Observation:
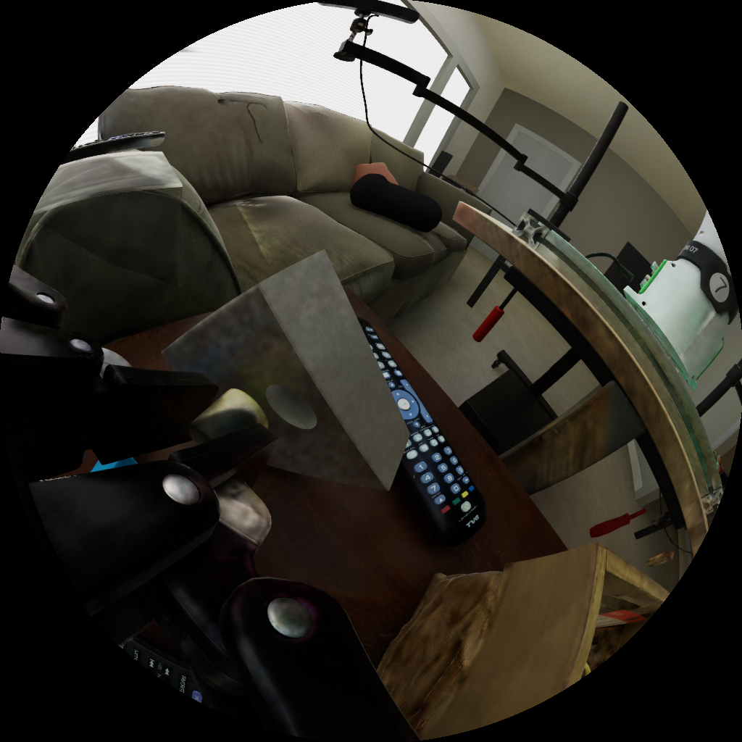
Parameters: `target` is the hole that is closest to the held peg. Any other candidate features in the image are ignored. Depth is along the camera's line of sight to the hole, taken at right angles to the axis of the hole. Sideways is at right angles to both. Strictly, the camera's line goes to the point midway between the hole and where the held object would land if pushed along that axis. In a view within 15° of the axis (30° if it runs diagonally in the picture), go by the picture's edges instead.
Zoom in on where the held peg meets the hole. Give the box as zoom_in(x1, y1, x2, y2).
zoom_in(210, 360, 360, 510)
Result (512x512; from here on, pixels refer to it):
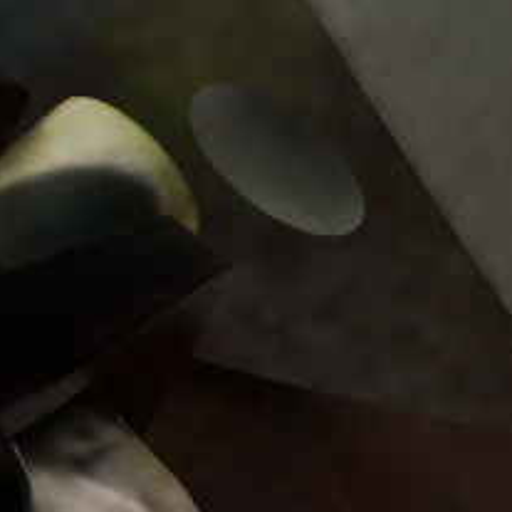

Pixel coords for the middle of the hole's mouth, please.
(273, 164)

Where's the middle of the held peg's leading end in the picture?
(130, 171)

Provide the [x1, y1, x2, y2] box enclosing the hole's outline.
[189, 83, 364, 235]

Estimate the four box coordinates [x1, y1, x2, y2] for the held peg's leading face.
[62, 90, 205, 243]

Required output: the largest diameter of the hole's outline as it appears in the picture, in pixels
209

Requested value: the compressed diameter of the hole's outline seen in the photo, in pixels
97

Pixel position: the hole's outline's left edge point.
(194, 94)

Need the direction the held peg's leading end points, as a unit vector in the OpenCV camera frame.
[0.36, -0.52, 0.78]

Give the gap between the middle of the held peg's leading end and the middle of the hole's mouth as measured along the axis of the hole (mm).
7

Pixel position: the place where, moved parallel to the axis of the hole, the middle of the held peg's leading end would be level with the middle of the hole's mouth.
(171, 125)

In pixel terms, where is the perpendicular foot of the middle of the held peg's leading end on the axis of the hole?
(233, 215)

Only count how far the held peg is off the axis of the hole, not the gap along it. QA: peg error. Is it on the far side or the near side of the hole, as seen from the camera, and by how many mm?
Far side, 8 mm

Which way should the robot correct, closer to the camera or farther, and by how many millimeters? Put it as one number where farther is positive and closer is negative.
-8 mm

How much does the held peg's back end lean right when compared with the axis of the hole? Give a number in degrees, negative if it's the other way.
-4

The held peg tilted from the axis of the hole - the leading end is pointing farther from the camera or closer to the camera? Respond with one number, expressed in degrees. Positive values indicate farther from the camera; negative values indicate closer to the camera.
5
